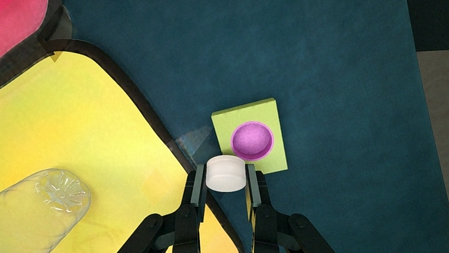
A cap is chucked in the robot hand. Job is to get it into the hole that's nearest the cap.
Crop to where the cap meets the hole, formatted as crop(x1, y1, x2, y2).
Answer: crop(160, 80, 300, 220)
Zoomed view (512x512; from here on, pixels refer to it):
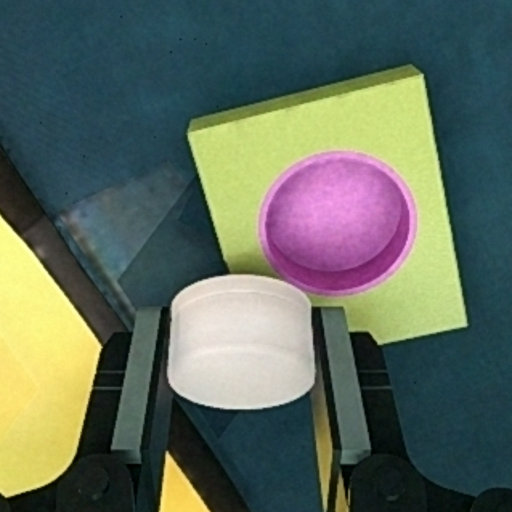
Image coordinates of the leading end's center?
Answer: (241, 311)
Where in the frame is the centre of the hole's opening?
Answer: (337, 226)
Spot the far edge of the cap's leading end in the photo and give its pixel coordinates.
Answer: (251, 342)
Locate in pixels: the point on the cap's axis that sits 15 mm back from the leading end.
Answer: (241, 374)
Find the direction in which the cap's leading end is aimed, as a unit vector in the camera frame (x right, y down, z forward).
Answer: [0.00, -0.77, 0.64]
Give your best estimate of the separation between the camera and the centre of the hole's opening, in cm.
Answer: 16.7 cm
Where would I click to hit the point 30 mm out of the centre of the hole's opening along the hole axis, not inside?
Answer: (355, 287)
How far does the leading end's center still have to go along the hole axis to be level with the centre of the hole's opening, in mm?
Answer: 14.0 mm
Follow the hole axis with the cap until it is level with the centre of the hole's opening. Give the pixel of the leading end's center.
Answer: (242, 281)
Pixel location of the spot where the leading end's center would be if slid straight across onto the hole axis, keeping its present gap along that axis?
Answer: (345, 252)
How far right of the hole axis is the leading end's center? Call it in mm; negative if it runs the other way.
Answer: -24.5
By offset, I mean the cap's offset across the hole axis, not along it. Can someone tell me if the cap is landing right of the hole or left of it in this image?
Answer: It's landing left of it.
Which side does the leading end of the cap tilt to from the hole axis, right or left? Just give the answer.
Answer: Right
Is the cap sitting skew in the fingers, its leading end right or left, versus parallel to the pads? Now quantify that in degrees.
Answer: 0°
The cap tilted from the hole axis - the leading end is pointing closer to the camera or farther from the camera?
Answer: Closer
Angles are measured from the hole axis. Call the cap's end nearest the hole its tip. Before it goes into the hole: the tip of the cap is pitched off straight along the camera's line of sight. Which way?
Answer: Toward the lens
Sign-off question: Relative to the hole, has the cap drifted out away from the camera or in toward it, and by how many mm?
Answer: Out away from the camera, 11.9 mm
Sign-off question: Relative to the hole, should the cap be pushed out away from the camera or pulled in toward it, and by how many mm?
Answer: In toward the camera, 11.9 mm
